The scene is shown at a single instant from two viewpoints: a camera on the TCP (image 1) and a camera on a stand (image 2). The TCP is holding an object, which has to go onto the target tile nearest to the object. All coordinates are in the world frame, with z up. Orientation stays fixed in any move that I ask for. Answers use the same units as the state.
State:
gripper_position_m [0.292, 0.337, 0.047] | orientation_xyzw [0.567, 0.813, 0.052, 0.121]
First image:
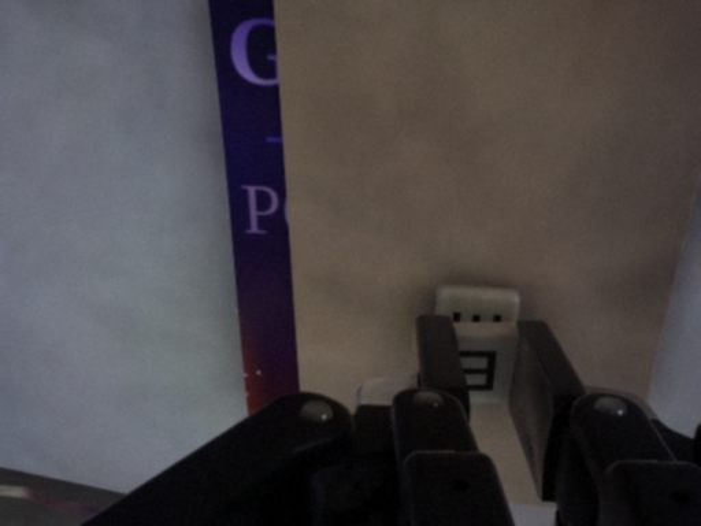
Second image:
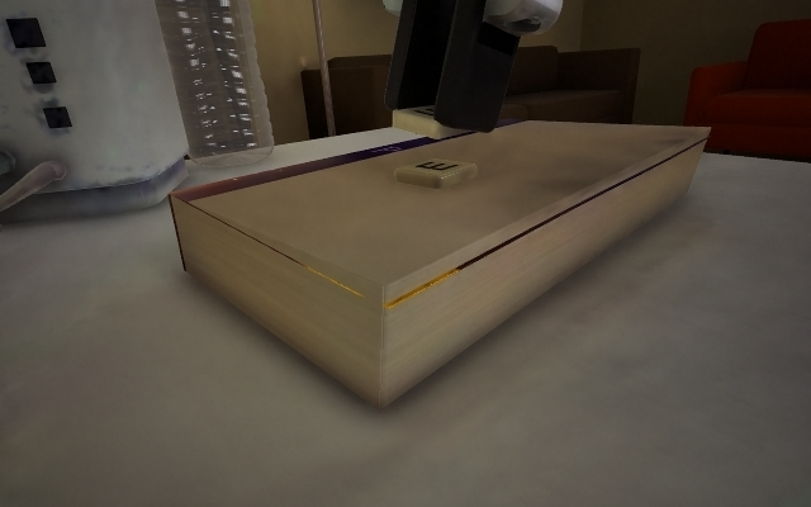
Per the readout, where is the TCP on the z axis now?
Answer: 0.047 m
